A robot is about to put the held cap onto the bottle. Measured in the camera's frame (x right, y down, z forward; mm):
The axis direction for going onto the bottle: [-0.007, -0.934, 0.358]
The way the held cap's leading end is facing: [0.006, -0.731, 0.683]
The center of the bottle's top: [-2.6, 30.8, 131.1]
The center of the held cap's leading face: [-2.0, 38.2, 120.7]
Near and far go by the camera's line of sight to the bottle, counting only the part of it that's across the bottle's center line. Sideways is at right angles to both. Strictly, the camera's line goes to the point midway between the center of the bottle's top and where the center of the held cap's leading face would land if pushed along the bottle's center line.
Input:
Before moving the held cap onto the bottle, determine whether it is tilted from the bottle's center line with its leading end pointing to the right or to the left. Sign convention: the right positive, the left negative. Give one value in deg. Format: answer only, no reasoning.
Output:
1
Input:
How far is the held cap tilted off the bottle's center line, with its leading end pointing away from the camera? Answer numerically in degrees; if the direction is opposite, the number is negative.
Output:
22
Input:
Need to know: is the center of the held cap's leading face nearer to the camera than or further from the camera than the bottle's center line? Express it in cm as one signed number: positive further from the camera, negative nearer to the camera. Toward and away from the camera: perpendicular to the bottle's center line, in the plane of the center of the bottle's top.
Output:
-0.71
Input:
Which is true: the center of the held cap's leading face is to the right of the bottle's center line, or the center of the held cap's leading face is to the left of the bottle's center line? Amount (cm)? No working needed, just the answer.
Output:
0.05 cm right
